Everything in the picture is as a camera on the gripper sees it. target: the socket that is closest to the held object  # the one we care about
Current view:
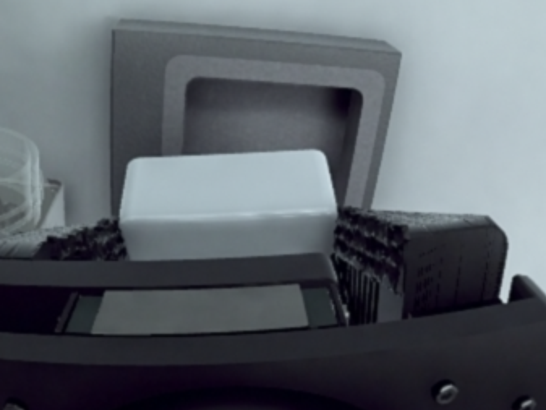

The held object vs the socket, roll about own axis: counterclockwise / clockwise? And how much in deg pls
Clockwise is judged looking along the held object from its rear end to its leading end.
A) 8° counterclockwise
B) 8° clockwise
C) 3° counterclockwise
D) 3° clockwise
A

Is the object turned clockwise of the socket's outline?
No.

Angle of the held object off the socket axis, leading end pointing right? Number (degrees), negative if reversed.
4

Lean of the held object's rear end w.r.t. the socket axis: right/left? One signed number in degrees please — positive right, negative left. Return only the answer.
-4

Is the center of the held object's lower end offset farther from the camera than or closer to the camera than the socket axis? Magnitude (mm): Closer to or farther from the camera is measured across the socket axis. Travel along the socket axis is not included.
10.2 mm farther

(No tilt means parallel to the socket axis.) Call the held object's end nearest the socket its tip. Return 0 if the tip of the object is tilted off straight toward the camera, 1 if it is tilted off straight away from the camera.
0

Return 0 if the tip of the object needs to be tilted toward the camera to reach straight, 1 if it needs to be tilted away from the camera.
1

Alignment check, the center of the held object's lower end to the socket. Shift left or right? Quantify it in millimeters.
15.7 mm right

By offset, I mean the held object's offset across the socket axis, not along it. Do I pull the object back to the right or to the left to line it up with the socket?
right

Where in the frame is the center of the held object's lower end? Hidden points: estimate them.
[230, 219]

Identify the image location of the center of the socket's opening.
[268, 165]

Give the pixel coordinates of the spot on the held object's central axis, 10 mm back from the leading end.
[231, 243]

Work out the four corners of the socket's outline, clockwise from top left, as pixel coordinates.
[186, 75], [365, 89], [337, 239], [177, 234]

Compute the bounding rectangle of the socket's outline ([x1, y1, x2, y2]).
[177, 75, 365, 239]

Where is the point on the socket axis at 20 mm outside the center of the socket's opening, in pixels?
[275, 193]

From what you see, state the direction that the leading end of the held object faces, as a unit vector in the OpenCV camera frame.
[-0.07, -0.61, 0.79]

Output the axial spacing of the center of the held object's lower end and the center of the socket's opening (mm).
14.5

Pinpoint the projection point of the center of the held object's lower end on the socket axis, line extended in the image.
[273, 185]

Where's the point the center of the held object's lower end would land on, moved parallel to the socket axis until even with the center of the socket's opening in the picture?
[228, 198]

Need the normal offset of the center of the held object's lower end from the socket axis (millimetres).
18.7

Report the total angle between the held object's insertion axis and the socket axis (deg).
18
